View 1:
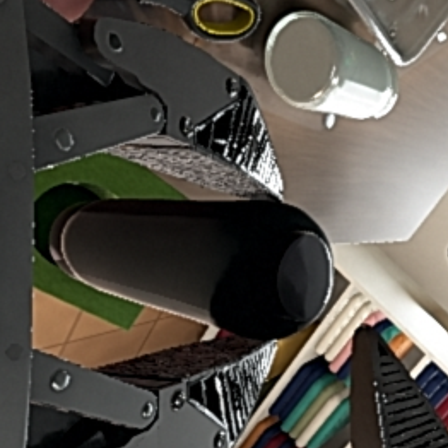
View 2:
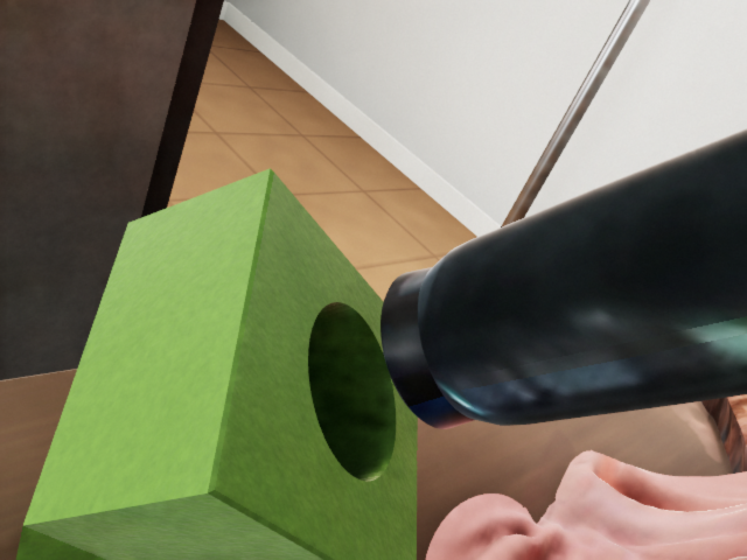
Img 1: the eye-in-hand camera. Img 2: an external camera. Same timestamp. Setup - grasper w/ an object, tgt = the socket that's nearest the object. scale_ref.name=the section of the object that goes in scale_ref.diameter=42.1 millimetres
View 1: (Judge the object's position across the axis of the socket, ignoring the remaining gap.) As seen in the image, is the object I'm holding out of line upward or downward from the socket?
downward
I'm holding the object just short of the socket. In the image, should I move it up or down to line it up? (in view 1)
up
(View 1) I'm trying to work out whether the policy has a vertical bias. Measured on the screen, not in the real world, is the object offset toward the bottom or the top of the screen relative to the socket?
Bottom
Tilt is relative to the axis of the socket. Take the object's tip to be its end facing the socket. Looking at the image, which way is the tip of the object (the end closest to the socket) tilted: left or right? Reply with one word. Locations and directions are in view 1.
left
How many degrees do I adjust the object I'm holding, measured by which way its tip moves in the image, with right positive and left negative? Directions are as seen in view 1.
11°
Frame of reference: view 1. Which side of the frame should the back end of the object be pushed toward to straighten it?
Left
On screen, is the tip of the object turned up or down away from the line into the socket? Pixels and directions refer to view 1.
up
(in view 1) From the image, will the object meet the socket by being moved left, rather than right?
No
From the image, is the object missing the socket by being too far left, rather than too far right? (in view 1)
Yes
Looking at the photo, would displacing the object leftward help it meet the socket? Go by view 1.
No
